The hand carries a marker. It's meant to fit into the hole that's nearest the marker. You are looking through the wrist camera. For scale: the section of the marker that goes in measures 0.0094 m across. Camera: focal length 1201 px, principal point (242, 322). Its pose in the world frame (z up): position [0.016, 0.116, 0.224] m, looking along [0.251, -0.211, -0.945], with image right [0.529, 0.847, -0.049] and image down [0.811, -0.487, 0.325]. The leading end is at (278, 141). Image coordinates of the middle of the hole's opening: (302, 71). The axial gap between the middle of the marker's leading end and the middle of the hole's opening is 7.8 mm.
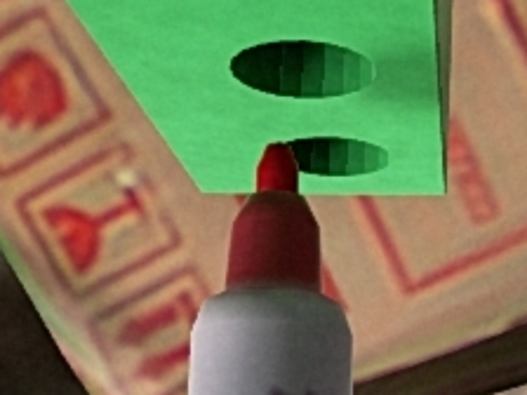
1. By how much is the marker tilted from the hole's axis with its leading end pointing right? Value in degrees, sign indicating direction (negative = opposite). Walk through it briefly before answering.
Leading end at (278, 141)
20 mm back along its center line: (272, 334)
If it were straight, that would be at (266, 333)
The difference has a component of 5.4 px right
At about 10.09 px/mm, that's 5.4 / 10.09 = 0.5 mm
Its tail end leans asin(0.5 / 20) = 1° that way, so its leading end points left
=> -1
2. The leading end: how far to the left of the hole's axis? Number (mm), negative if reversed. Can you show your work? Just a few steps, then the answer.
Leading end at (278, 141), hole at (302, 71)
Gap along the axis ≈ 7.8 mm
Pushed straight in, it lands at (282, 69)
Its miss has a component of 19.7 px left
Scale that way ≈ 9.68 px/mm
Offset = 19.7 / 9.68 = 2.0 mm
=> 2.0
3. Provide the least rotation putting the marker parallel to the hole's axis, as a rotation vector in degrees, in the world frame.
[0, -1, -1]
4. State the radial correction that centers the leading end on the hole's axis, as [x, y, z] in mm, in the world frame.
[1.2, 1.7, 0.0]
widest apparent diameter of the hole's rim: 147 px
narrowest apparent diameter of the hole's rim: 58 px
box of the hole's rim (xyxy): [229, 40, 376, 98]
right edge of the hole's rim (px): (376, 74)
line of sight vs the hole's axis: 67°
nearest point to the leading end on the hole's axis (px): (298, 142)
